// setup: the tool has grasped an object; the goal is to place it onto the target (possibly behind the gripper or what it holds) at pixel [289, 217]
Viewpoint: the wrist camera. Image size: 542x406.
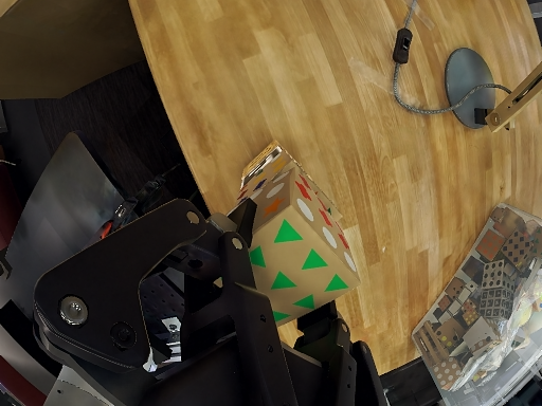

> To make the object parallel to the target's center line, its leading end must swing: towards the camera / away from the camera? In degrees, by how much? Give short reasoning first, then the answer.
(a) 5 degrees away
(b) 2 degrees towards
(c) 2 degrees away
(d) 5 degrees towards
If it were straight, the object would be seen about 25° from end-on
It's seen about 30° from end-on
Its tail end leans 30 - 25 = 5° away from the camera, so its leading end points towards the camera
Final answer: a

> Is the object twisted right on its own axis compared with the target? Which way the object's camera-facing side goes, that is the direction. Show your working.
Across its leading end, its midline runs from [252, 242] to [319, 199]
Matched to the target, that would run from [254, 245] to [317, 196]
So it's rolled about 5° right
Final answer: yes

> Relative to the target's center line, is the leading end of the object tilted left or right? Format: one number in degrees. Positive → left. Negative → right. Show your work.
Leading end at [284, 222]
50 mm back along its center line: [283, 273]
If it were straight, that would be at [295, 263]
The difference has a component of 14.9 px left
At about 2.07 px/mm, that's 14.9 / 2.07 = 7.2 mm
Its tail end leans asin(7.2 / 50) = 8° that way, so its leading end points right
Final answer: -8
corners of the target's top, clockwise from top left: [230, 216], [292, 159], [344, 216], [286, 265]
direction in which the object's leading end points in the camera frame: [0.06, -0.43, 0.90]
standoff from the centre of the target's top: 7.6 mm
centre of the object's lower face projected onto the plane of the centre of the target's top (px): [283, 217]
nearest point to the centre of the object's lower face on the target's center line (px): [290, 221]
